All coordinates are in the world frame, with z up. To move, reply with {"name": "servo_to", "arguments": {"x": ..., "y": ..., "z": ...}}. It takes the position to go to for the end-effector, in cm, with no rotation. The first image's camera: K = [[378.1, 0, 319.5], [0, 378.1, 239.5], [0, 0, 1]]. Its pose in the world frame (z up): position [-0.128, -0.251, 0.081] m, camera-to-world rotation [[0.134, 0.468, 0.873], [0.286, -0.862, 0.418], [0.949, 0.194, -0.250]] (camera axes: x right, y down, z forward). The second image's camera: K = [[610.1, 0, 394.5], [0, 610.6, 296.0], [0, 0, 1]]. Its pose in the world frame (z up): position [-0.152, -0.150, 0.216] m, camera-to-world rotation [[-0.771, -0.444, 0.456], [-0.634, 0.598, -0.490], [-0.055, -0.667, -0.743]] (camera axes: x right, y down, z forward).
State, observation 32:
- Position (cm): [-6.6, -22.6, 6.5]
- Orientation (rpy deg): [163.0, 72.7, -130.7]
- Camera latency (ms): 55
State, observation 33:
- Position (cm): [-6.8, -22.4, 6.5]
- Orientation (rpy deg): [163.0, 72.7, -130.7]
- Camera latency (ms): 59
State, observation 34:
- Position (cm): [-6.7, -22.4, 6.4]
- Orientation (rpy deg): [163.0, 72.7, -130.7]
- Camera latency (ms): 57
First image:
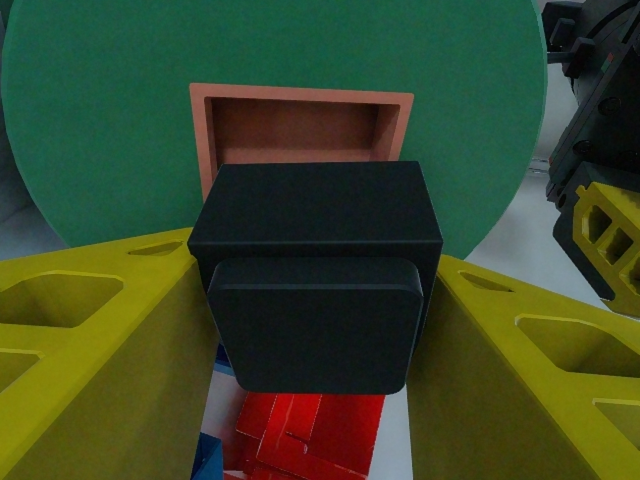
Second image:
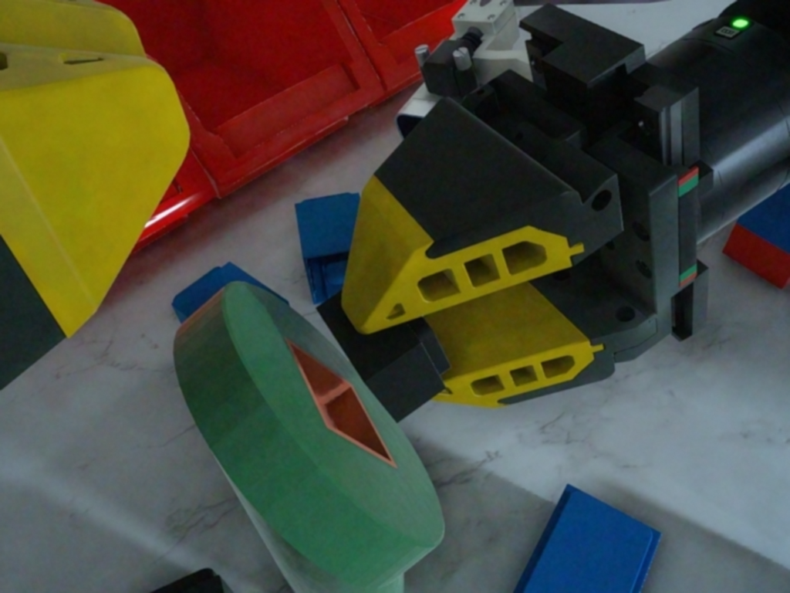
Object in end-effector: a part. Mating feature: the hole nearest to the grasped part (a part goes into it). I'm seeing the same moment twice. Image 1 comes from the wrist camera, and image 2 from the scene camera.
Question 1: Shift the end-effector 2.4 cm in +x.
{"name": "servo_to", "arguments": {"x": -4.3, "y": -22.4, "z": 6.4}}
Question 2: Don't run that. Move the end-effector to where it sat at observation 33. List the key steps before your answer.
Now at [-6.7, -22.4, 6.4]
Move by [-0.1, 0.0, 0.1]
x: -6.7 - 0.1 = -6.8
y: -22.4 + 0.0 = -22.4
z: 6.4 + 0.1 = 6.5
So: {"name": "servo_to", "arguments": {"x": -6.8, "y": -22.4, "z": 6.5}}
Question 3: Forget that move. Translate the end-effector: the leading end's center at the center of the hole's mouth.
{"name": "servo_to", "arguments": {"x": -6.8, "y": -21.4, "z": 5.7}}
